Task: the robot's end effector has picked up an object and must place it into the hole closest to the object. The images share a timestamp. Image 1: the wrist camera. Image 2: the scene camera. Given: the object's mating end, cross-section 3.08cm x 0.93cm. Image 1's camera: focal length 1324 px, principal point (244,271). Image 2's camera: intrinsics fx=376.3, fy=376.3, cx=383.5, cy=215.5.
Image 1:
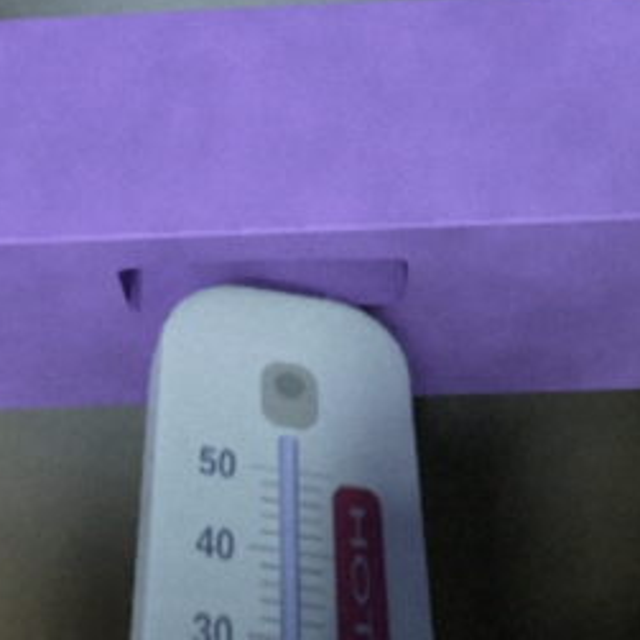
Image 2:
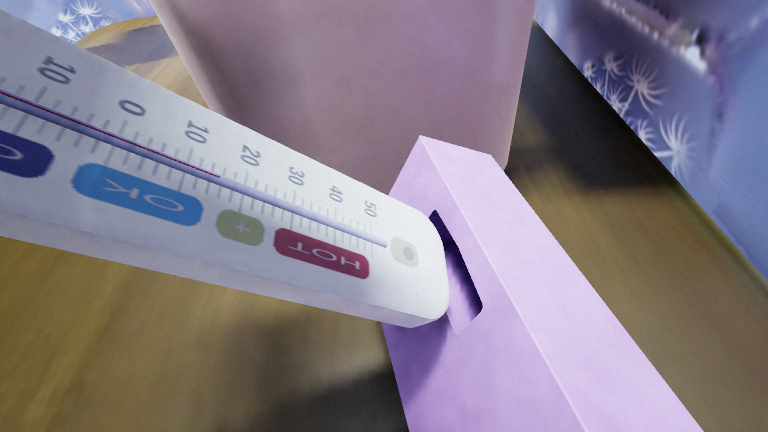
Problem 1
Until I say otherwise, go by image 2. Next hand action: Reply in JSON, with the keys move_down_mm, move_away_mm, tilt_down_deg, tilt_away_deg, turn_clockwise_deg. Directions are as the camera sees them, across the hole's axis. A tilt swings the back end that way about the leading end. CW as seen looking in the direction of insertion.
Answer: {"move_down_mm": -2.5, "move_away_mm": 0.0, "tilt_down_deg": 10, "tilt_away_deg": 12, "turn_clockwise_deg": -17}
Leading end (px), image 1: (279,311)
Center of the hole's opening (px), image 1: (264,284)
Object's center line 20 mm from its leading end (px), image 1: (280,444)
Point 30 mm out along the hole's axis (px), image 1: (266,519)
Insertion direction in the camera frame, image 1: [-0.01, -0.90, 0.44]
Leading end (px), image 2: (436,274)
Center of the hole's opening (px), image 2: (445,265)
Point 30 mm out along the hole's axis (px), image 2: (344,254)
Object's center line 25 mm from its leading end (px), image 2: (364,248)
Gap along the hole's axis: 2.9 mm
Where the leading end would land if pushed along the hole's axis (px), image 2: (445,274)
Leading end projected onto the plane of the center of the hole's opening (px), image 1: (278,290)
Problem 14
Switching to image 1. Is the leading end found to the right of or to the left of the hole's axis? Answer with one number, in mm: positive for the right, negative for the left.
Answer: 1.9
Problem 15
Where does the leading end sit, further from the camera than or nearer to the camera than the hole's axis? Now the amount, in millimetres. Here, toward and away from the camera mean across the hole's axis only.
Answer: 1.6 mm further
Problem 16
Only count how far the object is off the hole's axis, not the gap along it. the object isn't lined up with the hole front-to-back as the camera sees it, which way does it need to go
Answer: forward, toward the camera
